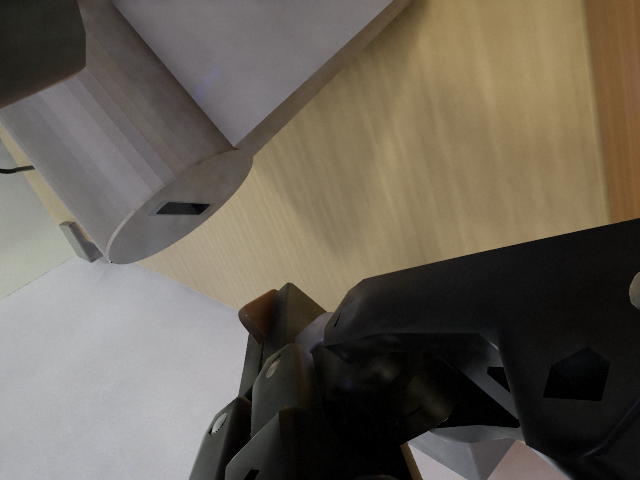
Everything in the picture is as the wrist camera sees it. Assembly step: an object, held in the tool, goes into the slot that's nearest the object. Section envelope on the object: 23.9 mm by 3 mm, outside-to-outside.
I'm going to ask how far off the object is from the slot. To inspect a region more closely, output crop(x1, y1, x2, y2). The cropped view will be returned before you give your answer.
crop(100, 160, 290, 350)
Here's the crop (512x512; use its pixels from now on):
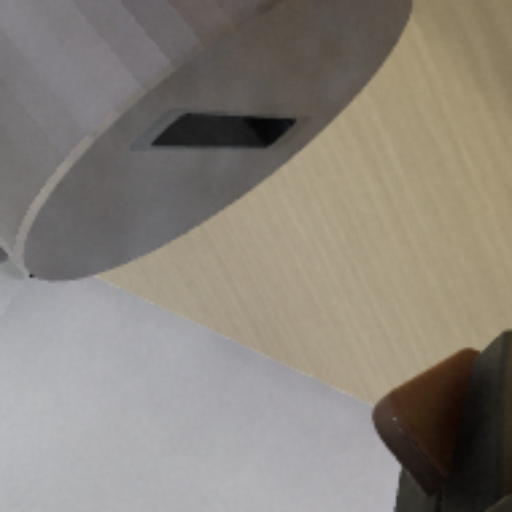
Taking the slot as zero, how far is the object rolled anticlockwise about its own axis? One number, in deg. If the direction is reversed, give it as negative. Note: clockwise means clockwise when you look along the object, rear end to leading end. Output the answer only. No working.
7
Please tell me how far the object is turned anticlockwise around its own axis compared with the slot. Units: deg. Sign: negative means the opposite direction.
7
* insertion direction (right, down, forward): [-0.64, -0.76, 0.09]
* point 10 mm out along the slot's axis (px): (296, 212)
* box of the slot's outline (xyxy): [147, 113, 299, 147]
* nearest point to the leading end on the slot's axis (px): (428, 374)
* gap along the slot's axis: 29.7 mm
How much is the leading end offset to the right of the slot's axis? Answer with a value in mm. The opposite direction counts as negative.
-0.5
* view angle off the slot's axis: 73°
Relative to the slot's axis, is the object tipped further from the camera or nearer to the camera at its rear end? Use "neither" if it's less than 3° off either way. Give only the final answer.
neither
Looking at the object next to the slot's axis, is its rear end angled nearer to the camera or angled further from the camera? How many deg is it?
0°
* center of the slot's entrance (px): (230, 131)
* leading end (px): (421, 374)
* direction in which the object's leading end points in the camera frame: [-0.65, -0.75, 0.09]
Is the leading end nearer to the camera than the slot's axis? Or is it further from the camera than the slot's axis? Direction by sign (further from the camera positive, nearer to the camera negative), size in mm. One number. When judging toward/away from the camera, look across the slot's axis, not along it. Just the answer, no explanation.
-5.1
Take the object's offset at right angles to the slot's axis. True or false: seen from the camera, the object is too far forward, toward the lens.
True
